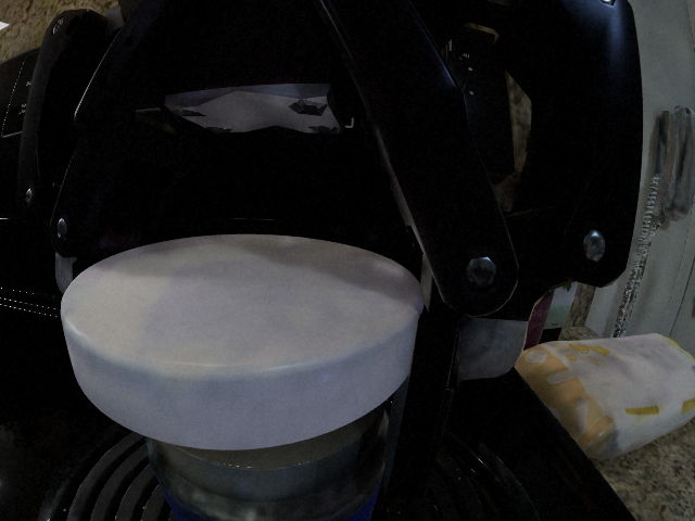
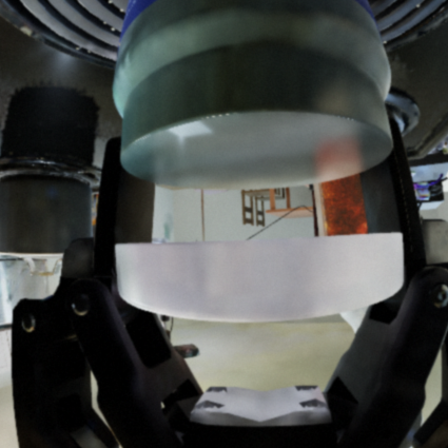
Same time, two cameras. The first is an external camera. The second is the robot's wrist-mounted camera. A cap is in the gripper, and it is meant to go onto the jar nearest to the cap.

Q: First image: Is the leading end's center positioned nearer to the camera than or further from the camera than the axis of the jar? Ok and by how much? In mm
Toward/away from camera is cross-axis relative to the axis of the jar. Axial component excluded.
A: Nearer, 6.4 mm
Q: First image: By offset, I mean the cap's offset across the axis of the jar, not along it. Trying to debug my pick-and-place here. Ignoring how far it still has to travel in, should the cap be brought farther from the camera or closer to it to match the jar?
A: Farther
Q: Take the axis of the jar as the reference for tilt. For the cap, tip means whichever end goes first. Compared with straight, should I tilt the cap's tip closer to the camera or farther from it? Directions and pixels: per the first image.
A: Farther from the camera.
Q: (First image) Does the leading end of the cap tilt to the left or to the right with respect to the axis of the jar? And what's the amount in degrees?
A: Right, 0.3 degrees
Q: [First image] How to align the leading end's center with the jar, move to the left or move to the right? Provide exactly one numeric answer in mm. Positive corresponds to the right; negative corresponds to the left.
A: 3.8
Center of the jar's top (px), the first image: (263, 369)
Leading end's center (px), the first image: (242, 323)
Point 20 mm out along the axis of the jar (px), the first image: (259, 291)
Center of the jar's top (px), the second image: (256, 168)
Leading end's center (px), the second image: (257, 240)
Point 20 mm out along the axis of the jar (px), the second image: (260, 259)
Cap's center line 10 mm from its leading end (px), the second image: (258, 282)
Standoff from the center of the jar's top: 16.0 mm
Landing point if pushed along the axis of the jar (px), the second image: (254, 175)
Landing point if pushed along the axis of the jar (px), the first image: (248, 387)
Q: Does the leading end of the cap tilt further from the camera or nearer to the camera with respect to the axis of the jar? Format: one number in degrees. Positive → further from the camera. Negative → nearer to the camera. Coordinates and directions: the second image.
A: 1.4
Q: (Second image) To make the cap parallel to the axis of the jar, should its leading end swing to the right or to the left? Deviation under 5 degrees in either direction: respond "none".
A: none
